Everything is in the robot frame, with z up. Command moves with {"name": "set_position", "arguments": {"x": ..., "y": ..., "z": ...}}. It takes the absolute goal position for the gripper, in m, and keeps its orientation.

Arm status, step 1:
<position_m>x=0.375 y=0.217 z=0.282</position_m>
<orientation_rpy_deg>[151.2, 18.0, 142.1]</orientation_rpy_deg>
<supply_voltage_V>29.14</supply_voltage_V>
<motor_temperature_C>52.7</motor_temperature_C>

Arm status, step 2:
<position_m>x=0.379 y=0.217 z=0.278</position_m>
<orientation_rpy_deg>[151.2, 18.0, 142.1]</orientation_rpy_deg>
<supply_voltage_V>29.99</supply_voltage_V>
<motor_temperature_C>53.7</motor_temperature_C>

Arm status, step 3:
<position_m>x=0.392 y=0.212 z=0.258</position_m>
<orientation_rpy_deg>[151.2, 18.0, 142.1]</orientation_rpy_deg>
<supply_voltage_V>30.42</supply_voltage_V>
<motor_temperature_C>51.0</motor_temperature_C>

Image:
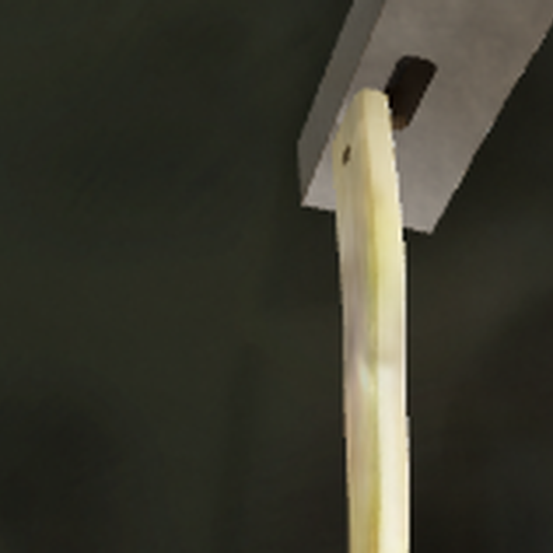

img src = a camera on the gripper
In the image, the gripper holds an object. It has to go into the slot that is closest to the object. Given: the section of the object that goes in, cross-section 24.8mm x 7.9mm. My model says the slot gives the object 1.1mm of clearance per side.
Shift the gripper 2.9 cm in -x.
{"name": "set_position", "arguments": {"x": 0.363, "y": 0.212, "z": 0.258}}
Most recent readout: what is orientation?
[151.2, 18.0, 142.1]
